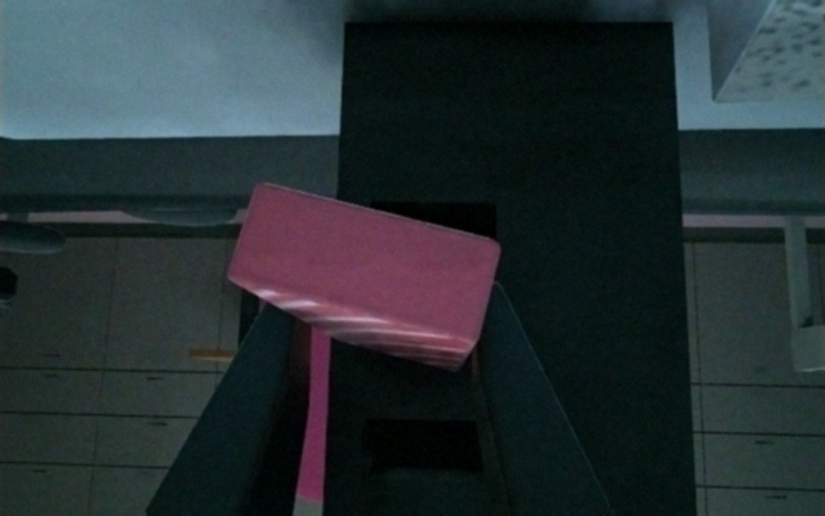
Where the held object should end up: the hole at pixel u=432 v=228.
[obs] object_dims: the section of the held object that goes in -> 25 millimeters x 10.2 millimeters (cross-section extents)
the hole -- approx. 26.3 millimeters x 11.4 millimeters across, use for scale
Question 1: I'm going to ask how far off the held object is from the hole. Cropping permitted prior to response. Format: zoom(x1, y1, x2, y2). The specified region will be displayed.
zoom(150, 40, 610, 500)
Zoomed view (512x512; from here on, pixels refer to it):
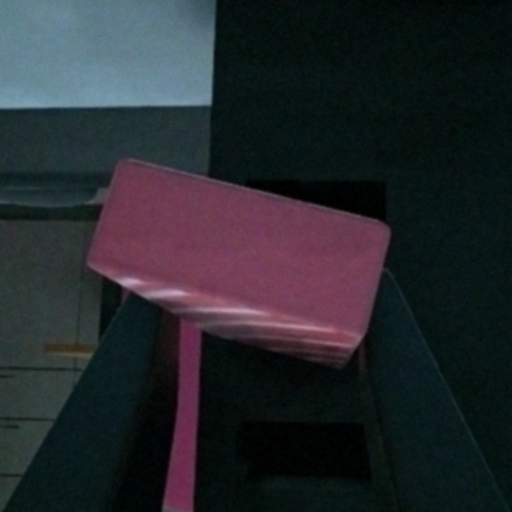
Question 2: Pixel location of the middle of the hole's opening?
[314, 209]
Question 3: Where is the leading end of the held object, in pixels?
[283, 324]
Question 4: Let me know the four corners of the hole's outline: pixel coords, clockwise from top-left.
[245, 179], [386, 181], [386, 241], [243, 239]
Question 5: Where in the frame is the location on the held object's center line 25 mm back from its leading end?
[274, 308]
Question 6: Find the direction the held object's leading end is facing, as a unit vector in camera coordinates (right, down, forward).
[0.04, 0.19, 0.98]
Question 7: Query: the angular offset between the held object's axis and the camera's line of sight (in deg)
6.0°
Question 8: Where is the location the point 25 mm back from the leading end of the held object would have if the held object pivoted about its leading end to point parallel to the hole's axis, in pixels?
[273, 308]
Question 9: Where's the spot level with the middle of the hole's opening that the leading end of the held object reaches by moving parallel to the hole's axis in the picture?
[283, 325]
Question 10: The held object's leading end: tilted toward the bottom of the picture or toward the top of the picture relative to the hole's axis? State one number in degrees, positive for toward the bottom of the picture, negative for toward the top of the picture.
0.1
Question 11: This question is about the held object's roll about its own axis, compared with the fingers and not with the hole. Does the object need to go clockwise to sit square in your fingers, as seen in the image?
No
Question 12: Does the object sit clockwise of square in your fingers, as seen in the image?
Yes
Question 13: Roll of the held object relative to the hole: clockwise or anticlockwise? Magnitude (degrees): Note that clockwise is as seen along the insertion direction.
Clockwise, 13.5°
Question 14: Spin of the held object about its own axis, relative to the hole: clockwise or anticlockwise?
Clockwise
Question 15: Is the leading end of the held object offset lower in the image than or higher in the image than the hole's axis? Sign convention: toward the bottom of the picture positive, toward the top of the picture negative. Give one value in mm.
21.2
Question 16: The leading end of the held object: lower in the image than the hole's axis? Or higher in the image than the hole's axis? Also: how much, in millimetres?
Lower, 21.2 mm
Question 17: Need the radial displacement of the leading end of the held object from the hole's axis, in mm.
22.0 mm
